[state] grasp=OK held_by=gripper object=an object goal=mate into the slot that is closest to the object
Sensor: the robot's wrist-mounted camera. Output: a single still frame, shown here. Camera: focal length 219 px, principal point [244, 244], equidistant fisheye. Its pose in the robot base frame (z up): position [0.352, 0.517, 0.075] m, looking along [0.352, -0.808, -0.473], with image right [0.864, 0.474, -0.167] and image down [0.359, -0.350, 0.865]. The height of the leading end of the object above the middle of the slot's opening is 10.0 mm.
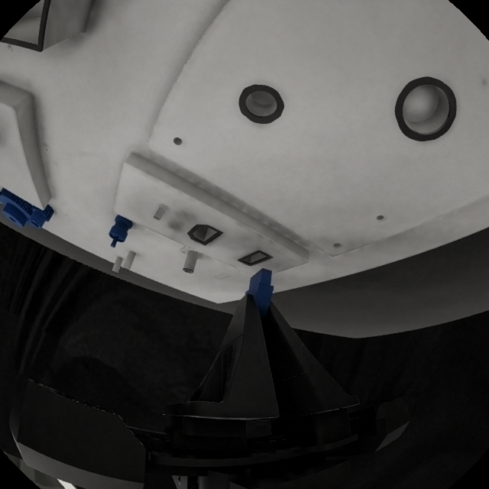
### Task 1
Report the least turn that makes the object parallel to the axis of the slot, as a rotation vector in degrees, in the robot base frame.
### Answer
[3, 0, 0]
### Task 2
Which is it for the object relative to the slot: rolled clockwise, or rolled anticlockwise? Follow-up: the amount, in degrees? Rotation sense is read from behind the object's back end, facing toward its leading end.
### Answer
15° anticlockwise
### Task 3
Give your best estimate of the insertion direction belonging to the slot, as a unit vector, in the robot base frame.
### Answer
[0.00, 0.00, -1.00]
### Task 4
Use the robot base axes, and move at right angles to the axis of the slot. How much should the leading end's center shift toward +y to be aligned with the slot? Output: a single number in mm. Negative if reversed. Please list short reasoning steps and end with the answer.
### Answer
Move to the right ≈ -5.5 mm, along [0.88, 0.48, 0.00]
Move away from the viewer ≈ 0.0 mm, along [0.48, -0.88, 0.00]
y: -5.5 × 0.48 + 0.0 × -0.88 = -2.6 mm
Answer: -2.6
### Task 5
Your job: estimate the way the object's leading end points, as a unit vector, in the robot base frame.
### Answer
[0.00, -0.05, -1.00]
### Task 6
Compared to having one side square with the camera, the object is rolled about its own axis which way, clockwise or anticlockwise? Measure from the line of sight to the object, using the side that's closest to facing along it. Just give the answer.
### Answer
clockwise
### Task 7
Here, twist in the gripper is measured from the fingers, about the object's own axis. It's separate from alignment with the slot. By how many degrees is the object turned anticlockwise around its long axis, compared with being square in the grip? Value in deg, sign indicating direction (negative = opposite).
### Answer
7
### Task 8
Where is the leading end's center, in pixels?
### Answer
[260, 274]
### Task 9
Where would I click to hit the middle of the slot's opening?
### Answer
[254, 258]
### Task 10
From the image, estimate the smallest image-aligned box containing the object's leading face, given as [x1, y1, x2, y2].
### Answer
[250, 268, 272, 280]
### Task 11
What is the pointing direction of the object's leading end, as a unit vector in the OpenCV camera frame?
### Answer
[0.15, -0.85, 0.51]
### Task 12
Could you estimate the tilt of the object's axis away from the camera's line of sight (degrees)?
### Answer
66
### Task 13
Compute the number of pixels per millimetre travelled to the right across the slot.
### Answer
1.6
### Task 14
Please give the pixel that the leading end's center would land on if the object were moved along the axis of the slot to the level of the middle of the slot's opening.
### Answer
[262, 260]
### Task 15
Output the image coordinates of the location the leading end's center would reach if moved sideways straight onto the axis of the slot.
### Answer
[252, 273]
